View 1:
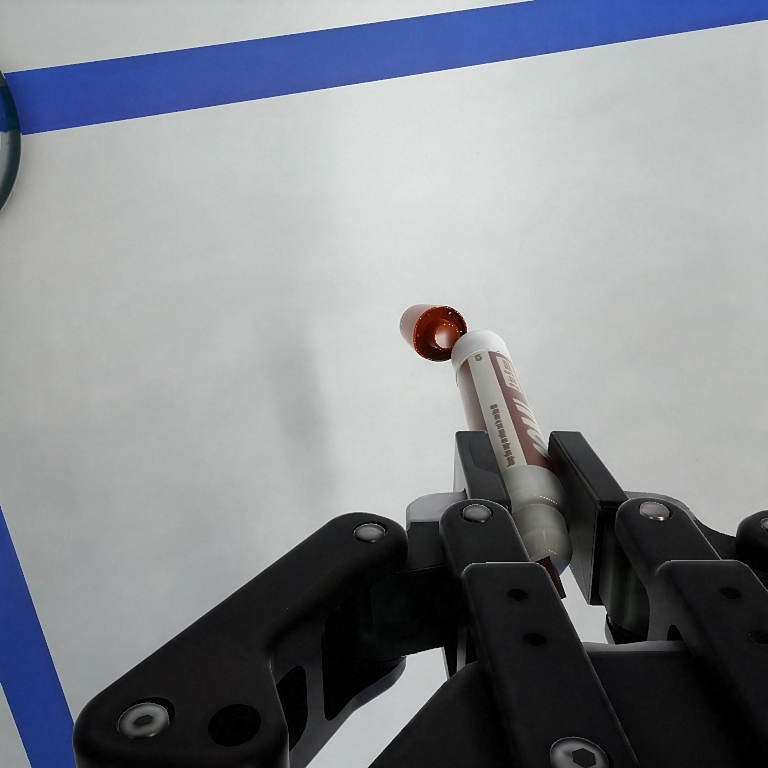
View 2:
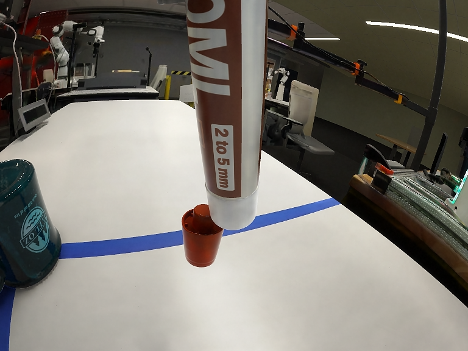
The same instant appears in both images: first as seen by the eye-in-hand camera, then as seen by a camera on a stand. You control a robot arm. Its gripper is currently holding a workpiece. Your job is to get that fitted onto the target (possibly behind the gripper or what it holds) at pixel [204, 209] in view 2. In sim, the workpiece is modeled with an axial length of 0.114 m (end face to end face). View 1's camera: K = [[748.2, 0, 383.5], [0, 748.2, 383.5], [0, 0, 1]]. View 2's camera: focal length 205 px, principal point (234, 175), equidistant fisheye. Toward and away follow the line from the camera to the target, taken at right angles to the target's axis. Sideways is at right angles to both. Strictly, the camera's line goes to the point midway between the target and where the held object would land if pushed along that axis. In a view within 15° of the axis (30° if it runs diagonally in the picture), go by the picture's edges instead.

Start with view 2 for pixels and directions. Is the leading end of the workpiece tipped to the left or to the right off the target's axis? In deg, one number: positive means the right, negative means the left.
9

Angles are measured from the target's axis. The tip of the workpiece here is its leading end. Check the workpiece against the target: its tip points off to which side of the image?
Right

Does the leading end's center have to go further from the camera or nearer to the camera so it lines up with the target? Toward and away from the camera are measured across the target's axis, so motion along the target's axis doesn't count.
further

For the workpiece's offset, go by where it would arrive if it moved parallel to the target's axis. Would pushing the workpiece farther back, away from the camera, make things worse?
No

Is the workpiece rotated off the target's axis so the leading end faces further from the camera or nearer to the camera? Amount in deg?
17 degrees further

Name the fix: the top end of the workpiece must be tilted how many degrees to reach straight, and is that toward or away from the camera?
17 degrees away from the camera

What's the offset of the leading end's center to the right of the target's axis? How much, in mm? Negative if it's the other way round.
11.1

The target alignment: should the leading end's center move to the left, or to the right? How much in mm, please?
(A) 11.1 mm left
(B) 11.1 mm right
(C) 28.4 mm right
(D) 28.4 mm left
A
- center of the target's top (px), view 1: (446, 336)
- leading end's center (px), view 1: (479, 355)
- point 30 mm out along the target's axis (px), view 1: (483, 351)
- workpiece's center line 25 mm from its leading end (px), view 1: (489, 389)
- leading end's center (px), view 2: (233, 211)
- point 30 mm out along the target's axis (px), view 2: (213, 137)
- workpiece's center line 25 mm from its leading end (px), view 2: (231, 159)
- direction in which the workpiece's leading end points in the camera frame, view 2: [0.02, 0.74, 0.67]
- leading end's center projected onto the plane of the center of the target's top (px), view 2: (231, 218)
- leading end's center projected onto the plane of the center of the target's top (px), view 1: (474, 353)
